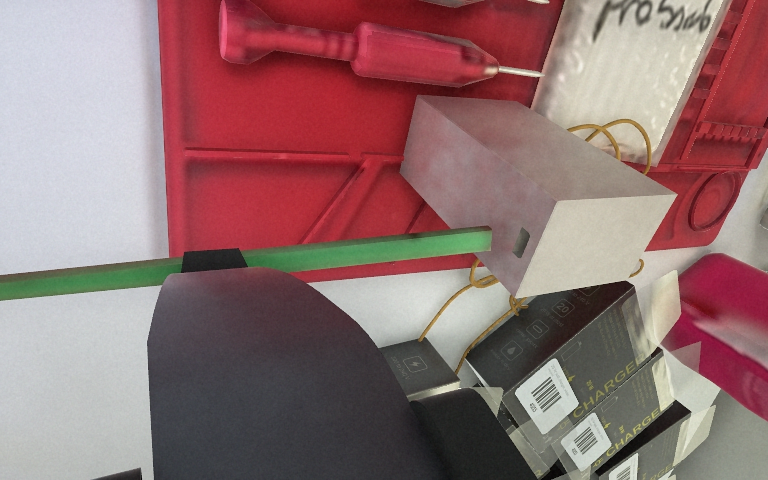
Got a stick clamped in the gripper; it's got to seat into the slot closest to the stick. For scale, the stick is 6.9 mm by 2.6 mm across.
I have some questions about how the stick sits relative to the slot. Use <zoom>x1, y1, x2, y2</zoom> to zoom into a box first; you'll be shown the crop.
<zoom>380, 150, 570, 340</zoom>
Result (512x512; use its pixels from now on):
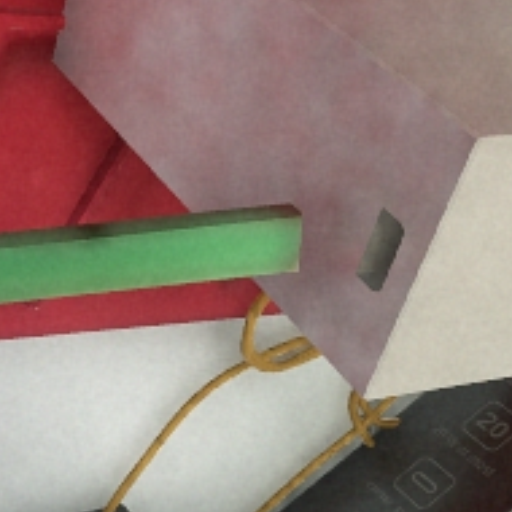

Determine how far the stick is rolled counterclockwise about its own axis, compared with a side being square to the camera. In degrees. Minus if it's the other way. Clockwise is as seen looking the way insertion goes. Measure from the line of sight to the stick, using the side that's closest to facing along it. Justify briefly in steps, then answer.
Across its leading end, its midline runs from (293, 267) to (309, 214)
Square to the camera, that would run from (304, 271) to (298, 211)
So it's rolled about 33° clockwise
=> -33

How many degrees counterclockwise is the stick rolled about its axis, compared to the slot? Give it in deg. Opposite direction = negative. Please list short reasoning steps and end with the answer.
Across its leading end, its midline runs from (293, 267) to (309, 214)
Matched to the slot, that would run from (292, 265) to (310, 215)
So it's rolled about 5° counterclockwise
=> 5

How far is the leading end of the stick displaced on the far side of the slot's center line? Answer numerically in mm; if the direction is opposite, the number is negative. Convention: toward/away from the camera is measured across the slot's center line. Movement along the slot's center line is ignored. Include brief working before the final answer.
Leading end at (301, 241), slot at (380, 252)
Gap along the axis ≈ 5.3 mm
Pushed straight in, it lands at (342, 237)
Its miss has a component of 36.3 px away from the camera
Scale that way ≈ 6.7 px/mm
Offset = 36.3 / 6.7 = 5.4 mm
=> 5.4

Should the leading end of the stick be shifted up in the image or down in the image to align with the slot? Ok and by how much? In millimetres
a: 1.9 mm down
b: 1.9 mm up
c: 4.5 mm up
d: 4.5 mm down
a
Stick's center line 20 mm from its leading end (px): (132, 258)
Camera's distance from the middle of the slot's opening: 13.2 cm
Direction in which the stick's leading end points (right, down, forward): [0.90, -0.08, 0.43]
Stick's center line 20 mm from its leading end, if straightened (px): (132, 257)
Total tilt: 0 degrees
